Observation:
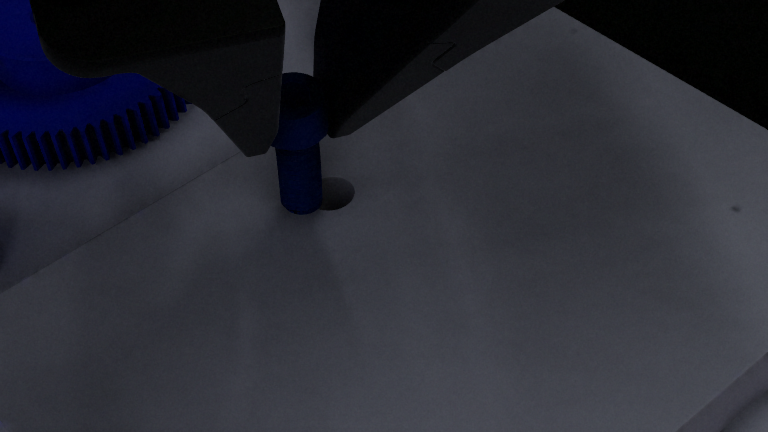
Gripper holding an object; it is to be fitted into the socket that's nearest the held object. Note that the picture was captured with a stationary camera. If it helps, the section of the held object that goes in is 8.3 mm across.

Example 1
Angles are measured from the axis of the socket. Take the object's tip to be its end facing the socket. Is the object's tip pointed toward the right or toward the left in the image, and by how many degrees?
Toward the left, 3°
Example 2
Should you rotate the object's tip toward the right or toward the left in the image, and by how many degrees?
Toward the right, 3°
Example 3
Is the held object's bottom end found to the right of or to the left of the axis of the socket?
Left
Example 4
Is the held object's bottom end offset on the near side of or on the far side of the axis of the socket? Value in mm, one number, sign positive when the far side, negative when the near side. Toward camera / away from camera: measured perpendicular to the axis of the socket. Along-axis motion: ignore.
-2.2
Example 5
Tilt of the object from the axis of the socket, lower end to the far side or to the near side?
Far side
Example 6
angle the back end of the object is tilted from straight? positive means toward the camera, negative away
+4°
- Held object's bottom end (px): [301, 199]
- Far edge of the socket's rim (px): [328, 176]
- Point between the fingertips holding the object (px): [285, 131]
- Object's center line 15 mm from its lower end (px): [296, 146]
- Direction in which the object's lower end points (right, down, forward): [0.01, 0.65, 0.76]
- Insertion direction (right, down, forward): [0.07, 0.70, 0.71]
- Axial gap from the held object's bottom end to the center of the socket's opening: 1.4 mm
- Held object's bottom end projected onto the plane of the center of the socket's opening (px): [302, 204]
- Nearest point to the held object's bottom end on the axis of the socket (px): [330, 187]
